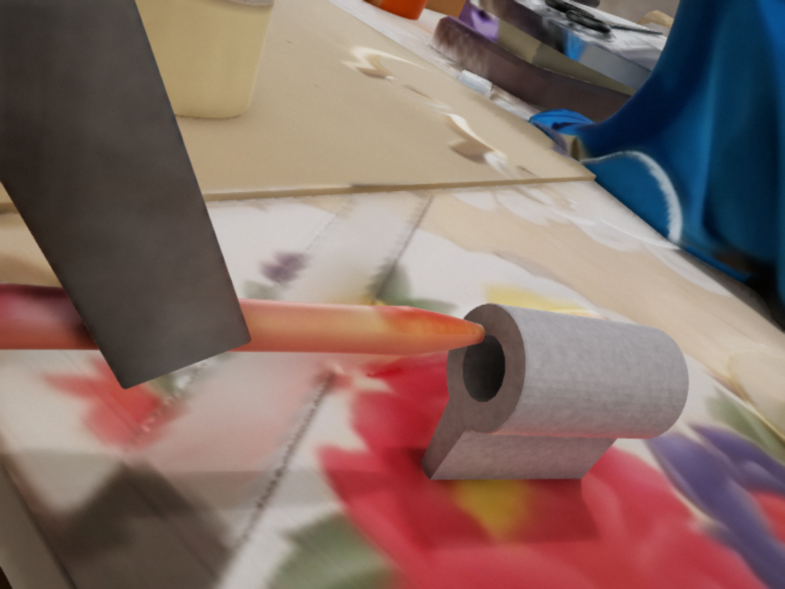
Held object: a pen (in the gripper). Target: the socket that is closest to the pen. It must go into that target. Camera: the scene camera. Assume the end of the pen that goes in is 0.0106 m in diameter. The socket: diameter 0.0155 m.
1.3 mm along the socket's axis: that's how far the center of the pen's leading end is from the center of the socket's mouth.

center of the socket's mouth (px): (483, 367)
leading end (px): (478, 333)
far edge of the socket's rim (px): (462, 364)
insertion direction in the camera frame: [0.86, 0.12, 0.50]
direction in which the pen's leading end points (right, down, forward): [0.85, 0.06, 0.53]
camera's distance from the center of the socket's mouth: 16.5 cm
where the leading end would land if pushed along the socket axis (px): (483, 334)
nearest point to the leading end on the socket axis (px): (478, 367)
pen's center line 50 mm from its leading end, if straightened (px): (272, 309)
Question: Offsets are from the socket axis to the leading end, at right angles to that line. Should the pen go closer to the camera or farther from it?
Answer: Closer
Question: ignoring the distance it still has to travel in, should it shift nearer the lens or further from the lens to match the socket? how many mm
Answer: nearer the lens, 1.1 mm
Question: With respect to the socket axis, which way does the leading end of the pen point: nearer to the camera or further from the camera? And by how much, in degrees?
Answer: further, 2°
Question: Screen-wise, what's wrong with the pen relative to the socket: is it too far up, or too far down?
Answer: It's too far up on the screen.
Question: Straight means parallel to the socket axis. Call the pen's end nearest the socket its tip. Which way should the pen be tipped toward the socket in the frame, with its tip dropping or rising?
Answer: dropping
